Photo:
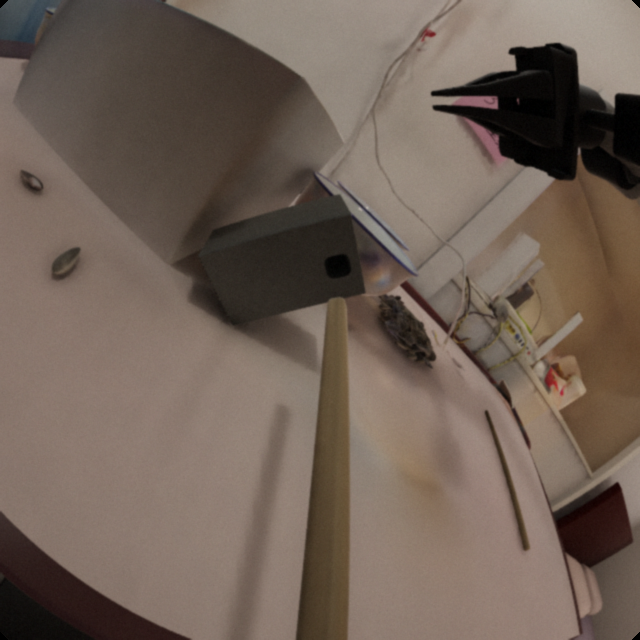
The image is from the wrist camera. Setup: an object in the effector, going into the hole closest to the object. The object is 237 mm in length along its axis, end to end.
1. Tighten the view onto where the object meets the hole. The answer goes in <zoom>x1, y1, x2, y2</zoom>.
<zoom>250, 190, 420, 360</zoom>
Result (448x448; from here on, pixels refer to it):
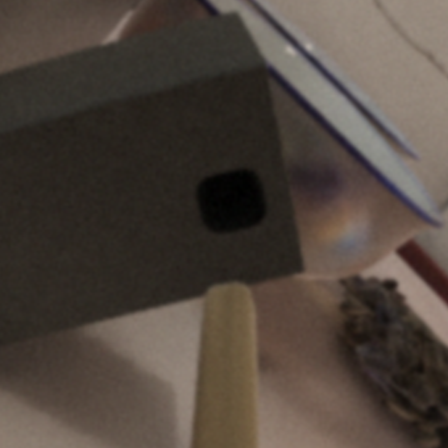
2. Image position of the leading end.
(229, 301)
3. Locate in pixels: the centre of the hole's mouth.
(231, 201)
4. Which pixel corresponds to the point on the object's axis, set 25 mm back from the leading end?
(227, 401)
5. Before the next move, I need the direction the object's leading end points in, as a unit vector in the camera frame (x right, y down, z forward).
[0.06, -0.50, 0.86]
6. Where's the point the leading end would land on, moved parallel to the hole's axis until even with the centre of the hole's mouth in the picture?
(205, 195)
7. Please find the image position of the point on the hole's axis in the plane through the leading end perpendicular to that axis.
(261, 308)
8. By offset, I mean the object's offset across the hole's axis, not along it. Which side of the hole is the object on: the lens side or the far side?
the lens side
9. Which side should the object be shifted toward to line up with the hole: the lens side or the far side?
the far side
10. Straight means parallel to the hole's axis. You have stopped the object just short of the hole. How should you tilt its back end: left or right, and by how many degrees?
Right, 6°
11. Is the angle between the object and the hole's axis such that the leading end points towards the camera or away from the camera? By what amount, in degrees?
away, 10°
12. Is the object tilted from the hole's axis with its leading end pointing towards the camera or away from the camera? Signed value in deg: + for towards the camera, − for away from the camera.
-10
